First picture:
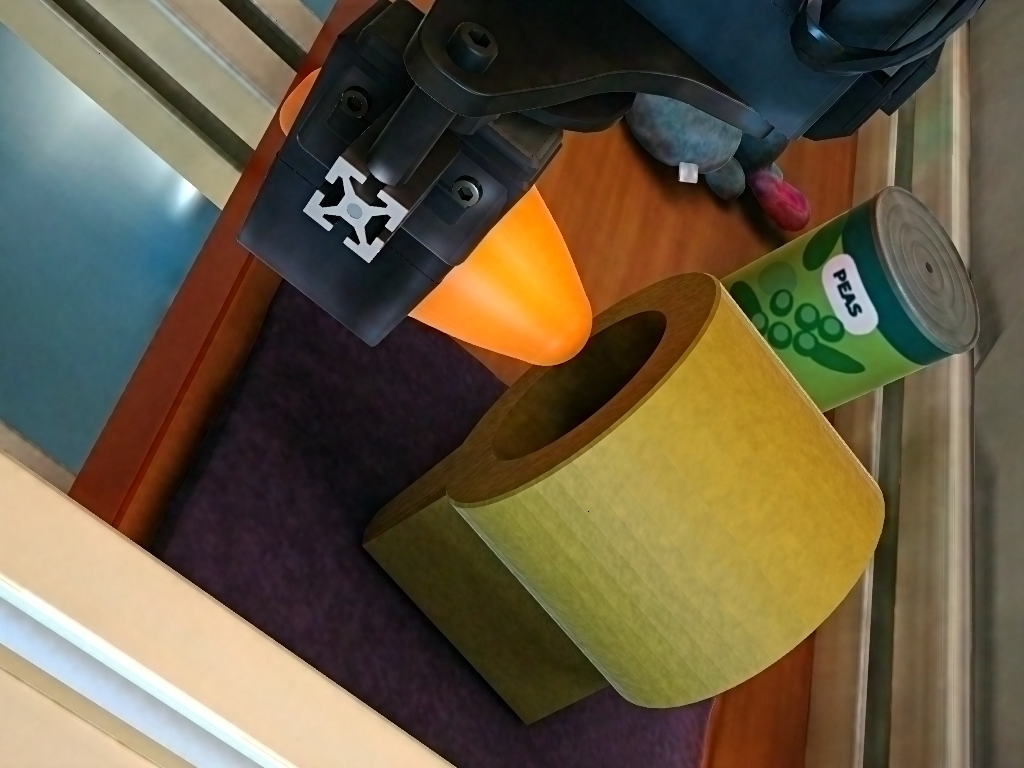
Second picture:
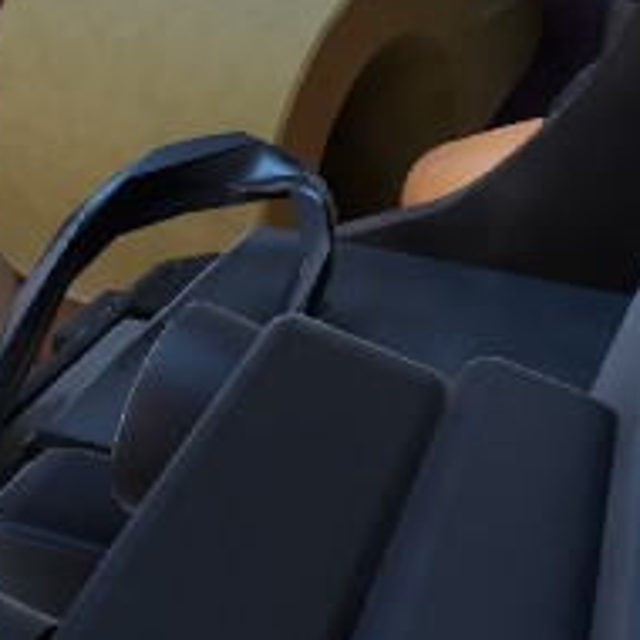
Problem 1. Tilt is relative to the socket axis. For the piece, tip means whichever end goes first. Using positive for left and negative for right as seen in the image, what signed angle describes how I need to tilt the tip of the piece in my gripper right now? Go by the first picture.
8°
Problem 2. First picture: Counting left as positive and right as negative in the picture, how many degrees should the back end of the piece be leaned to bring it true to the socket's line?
-8°
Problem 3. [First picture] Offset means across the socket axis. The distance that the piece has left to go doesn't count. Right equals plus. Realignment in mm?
-3.7 mm
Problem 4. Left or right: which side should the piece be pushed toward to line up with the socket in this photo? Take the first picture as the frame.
left
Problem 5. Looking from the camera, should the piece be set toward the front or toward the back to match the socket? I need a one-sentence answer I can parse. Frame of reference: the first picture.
It should be set toward the back.
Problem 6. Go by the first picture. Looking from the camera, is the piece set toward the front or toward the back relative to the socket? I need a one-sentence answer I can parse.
It is set toward the front.
